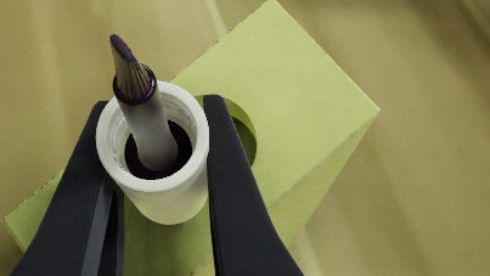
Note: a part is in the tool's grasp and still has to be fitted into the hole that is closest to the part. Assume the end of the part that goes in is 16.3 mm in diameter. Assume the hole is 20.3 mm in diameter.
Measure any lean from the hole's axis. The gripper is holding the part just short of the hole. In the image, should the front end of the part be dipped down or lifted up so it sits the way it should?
up
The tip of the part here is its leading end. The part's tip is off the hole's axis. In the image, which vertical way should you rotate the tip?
Up
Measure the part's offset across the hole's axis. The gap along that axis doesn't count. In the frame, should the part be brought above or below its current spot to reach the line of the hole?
Above
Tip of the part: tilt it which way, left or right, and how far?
4° to the right
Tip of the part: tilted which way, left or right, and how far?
4° to the left
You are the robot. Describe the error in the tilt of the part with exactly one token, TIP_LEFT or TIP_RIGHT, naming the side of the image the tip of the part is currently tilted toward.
TIP_LEFT
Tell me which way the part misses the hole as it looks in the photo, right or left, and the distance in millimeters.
Left, 7 millimeters
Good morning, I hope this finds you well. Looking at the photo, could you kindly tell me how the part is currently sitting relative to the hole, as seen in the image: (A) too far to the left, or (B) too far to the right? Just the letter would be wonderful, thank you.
A
